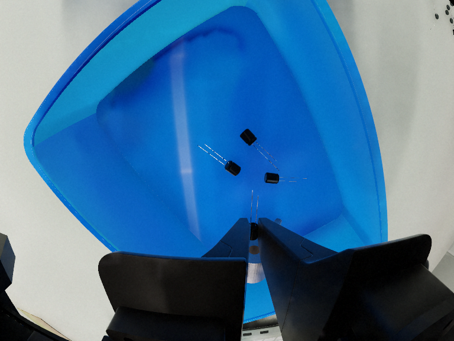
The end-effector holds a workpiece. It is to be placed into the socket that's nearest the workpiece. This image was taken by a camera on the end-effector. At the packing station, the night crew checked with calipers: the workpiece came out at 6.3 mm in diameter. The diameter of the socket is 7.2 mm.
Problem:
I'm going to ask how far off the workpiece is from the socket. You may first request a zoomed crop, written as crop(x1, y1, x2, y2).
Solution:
crop(200, 160, 320, 280)
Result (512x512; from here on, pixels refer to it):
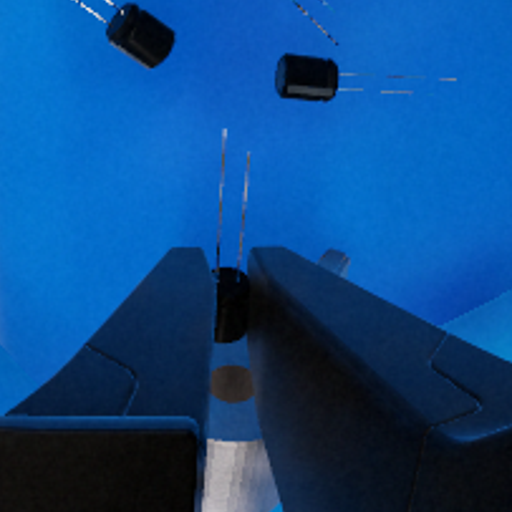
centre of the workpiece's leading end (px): [222, 328]
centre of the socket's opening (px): [232, 383]
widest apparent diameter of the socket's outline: 52 px
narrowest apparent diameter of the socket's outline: 38 px
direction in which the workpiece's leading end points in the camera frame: [0.00, 0.89, 0.46]
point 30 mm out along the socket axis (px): [253, 215]

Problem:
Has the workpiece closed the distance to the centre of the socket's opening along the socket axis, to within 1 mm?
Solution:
no
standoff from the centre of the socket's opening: 16.0 mm
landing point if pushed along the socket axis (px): [213, 410]
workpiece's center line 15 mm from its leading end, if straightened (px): [231, 234]

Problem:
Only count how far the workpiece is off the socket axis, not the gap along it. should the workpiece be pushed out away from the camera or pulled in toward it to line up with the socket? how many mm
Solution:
pushed out away from the camera, 5.3 mm

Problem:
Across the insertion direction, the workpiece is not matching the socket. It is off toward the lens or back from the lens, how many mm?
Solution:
Toward the lens, 5.3 mm.
